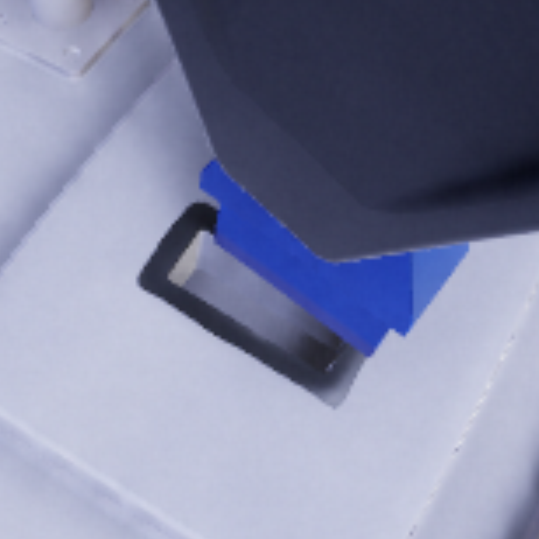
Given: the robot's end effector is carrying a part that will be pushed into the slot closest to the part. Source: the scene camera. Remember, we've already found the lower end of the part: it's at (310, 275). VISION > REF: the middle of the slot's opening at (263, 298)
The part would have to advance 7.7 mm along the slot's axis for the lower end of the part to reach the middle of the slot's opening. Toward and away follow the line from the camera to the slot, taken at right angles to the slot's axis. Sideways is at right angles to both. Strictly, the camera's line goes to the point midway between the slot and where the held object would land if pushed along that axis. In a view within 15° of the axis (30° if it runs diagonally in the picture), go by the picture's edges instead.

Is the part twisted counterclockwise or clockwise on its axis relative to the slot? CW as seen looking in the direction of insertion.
Clockwise

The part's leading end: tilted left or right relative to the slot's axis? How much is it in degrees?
Right, 1°

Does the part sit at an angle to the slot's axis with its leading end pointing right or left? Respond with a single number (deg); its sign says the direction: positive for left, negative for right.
-1

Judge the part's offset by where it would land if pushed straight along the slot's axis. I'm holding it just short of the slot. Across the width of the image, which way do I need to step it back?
To the left.
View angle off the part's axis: 30°
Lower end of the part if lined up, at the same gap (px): (274, 266)
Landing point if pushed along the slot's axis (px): (296, 306)
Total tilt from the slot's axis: 3°
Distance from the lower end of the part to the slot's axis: 3.5 mm
